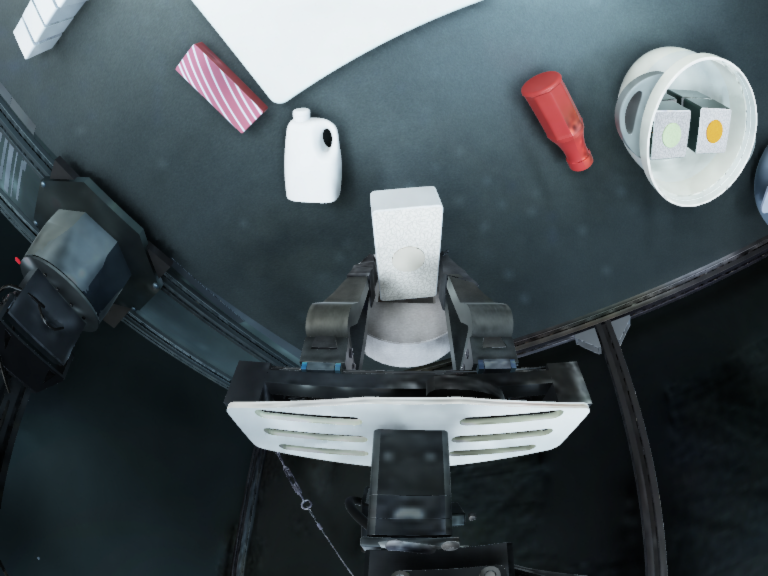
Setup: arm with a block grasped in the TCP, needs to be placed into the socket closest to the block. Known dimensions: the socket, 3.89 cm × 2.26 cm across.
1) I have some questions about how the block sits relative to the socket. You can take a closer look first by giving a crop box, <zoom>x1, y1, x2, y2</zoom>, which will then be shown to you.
<zoom>320, 200, 480, 360</zoom>
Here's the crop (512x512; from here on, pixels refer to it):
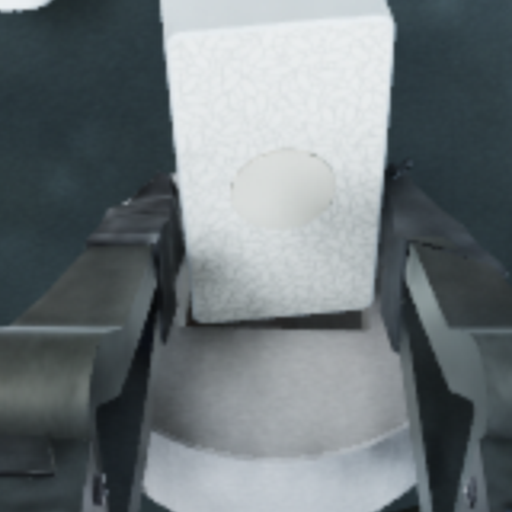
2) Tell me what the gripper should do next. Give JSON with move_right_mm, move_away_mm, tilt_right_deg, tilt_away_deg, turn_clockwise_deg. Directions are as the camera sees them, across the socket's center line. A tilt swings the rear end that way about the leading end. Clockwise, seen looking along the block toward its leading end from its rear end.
{"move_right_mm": -0.5, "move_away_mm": -0.1, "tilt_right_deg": 1, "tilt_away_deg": 0, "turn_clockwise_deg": 8}
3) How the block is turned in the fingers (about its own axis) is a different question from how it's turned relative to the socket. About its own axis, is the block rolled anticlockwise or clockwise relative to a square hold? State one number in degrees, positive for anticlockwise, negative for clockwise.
7
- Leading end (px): (277, 281)
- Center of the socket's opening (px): (275, 287)
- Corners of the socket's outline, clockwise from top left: (186, 246), (365, 250), (369, 331), (177, 326)
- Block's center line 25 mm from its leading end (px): (277, 192)
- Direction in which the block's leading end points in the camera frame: [0.05, 0.68, 0.73]
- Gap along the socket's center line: 1.8 mm
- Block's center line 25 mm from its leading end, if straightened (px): (279, 193)
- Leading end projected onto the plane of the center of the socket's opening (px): (277, 287)
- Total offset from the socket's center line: 0.5 mm
